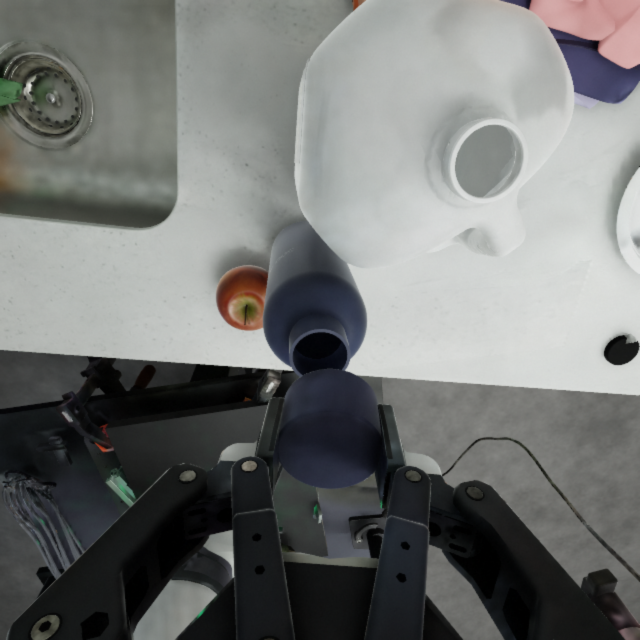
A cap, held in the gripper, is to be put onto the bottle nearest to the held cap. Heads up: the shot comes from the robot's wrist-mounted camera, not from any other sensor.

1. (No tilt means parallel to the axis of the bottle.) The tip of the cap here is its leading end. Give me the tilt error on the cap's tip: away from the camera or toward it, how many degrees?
Toward the camera, 2°

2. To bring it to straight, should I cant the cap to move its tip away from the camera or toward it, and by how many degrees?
Tip away from the camera, 2°

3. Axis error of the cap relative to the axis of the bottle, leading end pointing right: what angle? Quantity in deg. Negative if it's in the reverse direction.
7

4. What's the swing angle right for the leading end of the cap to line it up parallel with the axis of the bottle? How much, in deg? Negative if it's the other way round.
-7

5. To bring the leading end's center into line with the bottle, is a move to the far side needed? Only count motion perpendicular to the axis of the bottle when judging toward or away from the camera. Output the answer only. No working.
yes

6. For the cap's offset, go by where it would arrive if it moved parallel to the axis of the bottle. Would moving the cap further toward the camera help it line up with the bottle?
No

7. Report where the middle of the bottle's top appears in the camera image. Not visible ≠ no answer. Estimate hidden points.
(320, 356)

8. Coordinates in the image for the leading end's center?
(330, 406)

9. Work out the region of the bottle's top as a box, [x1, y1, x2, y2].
[289, 329, 350, 382]

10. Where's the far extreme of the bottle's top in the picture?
(323, 382)

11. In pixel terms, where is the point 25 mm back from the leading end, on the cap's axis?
(329, 448)

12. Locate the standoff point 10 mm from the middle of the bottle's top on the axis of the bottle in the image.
(321, 365)

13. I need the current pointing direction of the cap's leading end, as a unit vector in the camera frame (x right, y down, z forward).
[0.04, -0.47, 0.88]

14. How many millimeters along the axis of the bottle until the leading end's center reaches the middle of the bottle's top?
60.9 mm

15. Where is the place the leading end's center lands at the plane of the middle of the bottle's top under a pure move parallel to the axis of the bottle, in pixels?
(321, 342)

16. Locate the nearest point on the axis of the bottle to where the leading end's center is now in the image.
(329, 423)
